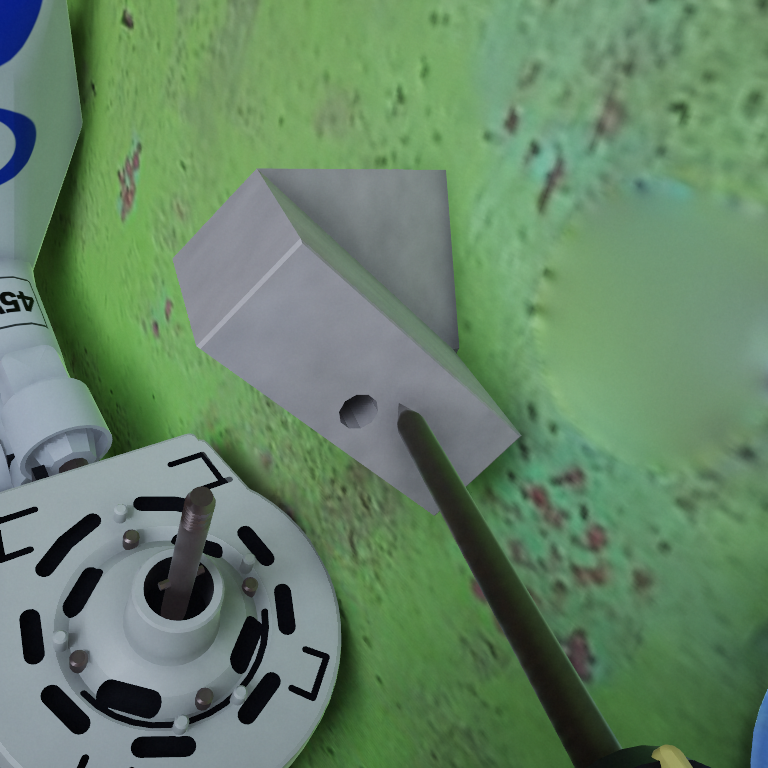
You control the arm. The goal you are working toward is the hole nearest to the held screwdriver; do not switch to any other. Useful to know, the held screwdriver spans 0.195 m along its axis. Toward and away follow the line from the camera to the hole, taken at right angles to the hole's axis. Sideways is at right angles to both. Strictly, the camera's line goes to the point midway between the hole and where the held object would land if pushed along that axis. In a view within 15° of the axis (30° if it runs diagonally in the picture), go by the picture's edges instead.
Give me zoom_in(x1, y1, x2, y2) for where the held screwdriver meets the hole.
zoom_in(270, 310, 450, 490)
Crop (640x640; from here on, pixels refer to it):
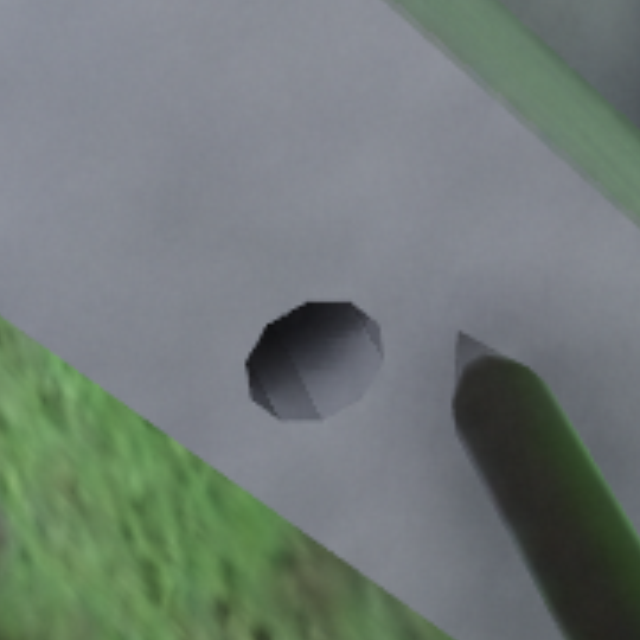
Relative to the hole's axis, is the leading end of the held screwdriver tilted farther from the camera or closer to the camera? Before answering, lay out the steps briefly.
If it were straight, the held screwdriver would be seen about 38° from end-on
It's seen about 31° from end-on
Its back end leans 38 - 31 = 7° closer to the camera, so its leading end points farther from the camera
=> farther
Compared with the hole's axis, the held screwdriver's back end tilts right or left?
left
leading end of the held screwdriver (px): (457, 330)
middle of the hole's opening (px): (315, 362)
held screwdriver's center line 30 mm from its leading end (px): (607, 597)
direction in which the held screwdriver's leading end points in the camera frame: [-0.24, -0.44, 0.87]
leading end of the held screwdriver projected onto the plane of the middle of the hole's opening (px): (432, 290)
